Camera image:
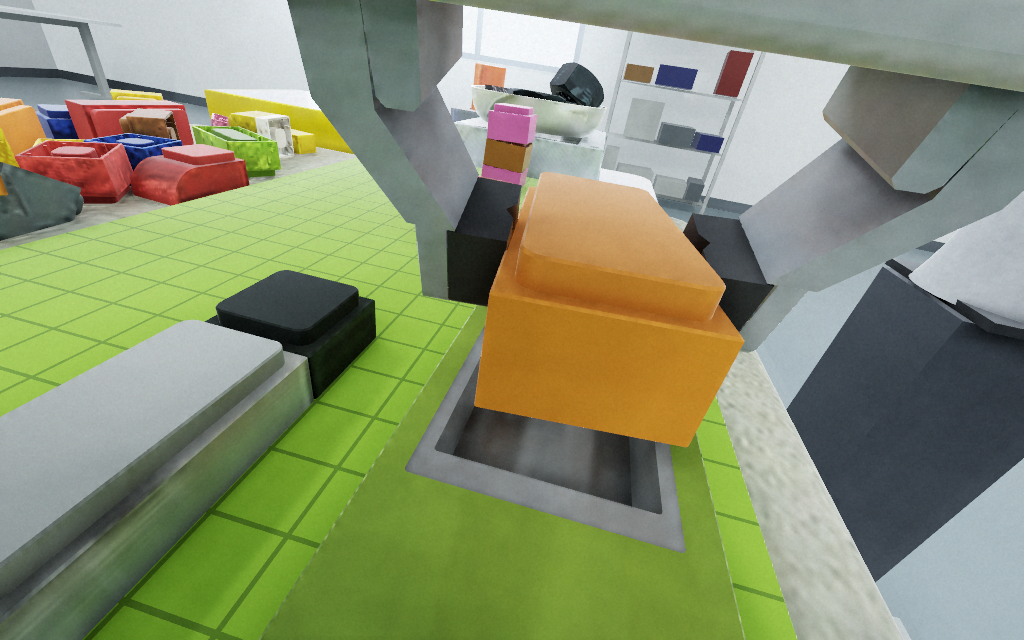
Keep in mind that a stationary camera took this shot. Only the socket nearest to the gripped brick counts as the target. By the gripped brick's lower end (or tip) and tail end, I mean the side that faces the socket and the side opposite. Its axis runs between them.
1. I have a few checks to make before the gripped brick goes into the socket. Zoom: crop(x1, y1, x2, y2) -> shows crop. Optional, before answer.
crop(350, 70, 920, 640)
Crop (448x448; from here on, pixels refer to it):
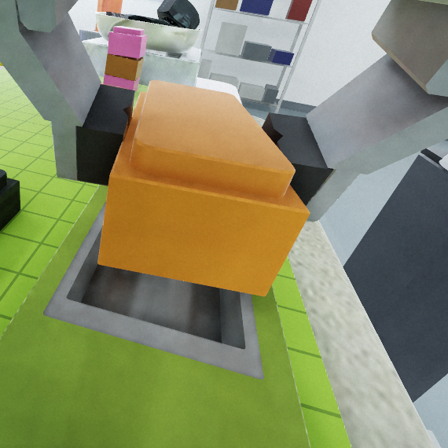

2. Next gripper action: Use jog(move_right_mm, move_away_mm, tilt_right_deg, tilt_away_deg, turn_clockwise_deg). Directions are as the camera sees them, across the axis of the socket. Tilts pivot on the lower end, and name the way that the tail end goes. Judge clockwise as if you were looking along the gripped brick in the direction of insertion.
jog(0.4, -0.1, 0, -1, 6)

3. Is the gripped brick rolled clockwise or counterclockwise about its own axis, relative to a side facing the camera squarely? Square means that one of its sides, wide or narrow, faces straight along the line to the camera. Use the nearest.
counterclockwise
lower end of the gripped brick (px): x=176, y=196
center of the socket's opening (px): x=170, y=225
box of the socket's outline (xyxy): [65, 164, 245, 350]
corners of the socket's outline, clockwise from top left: x=133, y=164, x=227, y=186, x=245, y=350, x=65, y=298
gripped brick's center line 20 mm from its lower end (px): x=195, y=125
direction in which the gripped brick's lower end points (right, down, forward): [-0.15, 0.85, 0.50]
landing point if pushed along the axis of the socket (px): x=169, y=225
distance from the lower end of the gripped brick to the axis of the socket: 0.4 mm
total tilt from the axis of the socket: 1°
